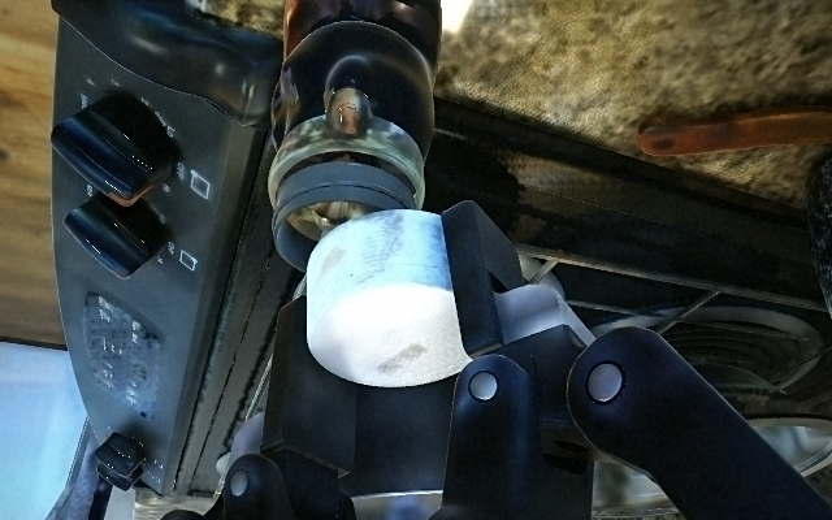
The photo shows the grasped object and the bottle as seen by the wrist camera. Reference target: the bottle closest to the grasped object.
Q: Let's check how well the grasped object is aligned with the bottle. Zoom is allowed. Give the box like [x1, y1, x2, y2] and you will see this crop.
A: [230, 120, 610, 500]
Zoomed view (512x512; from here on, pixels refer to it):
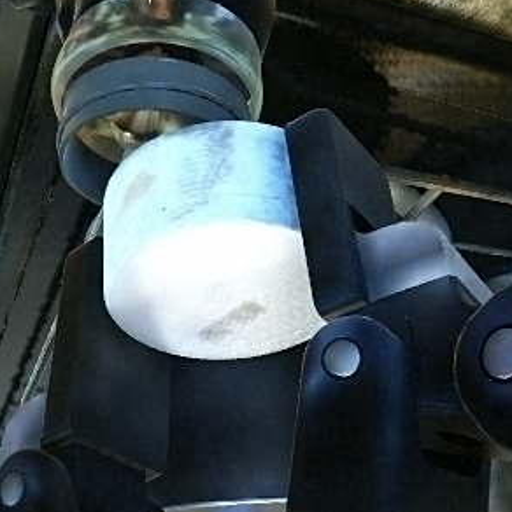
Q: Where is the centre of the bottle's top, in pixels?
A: (154, 168)
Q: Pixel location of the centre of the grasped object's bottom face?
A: (225, 205)
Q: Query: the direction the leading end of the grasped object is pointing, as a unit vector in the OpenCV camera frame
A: [-0.08, -0.75, 0.66]
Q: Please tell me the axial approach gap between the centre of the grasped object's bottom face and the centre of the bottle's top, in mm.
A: 8
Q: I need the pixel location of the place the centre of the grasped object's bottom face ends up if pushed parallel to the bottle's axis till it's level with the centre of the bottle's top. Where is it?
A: (225, 169)
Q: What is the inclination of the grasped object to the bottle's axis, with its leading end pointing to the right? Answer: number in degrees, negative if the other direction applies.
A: -3
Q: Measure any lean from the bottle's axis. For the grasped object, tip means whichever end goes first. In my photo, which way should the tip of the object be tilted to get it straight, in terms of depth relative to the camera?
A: Toward the camera
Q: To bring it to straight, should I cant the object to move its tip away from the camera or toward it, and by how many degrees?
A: Tip toward the camera, 7°
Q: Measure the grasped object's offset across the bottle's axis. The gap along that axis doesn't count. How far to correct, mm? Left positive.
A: 13 mm
